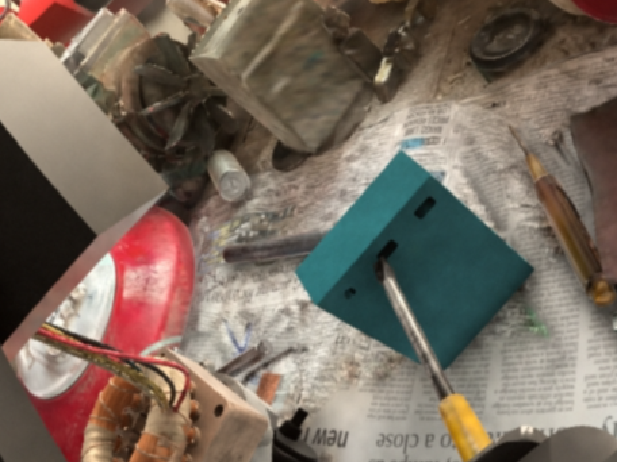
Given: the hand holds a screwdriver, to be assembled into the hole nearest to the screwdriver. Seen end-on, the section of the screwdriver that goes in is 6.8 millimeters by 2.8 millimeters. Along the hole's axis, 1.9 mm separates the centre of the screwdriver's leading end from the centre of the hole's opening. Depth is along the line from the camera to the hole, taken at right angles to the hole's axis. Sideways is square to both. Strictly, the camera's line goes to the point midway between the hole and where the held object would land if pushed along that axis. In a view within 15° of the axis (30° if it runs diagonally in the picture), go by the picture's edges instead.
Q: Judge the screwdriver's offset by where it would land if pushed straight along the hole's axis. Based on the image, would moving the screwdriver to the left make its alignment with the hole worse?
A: Yes
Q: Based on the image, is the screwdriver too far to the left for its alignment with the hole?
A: Yes
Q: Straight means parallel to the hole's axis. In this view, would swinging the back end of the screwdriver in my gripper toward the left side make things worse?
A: Yes
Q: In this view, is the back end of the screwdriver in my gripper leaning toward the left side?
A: Yes
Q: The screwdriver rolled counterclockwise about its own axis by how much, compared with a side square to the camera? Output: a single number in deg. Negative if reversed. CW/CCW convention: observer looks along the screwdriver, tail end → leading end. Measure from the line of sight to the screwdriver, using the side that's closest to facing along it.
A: +23
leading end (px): (378, 260)
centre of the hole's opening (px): (387, 251)
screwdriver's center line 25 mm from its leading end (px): (401, 301)
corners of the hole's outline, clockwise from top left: (390, 238), (399, 245), (383, 263), (374, 257)
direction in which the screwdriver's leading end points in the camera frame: [-0.37, -0.43, 0.82]
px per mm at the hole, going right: 2.7
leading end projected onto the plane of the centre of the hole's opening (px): (375, 258)
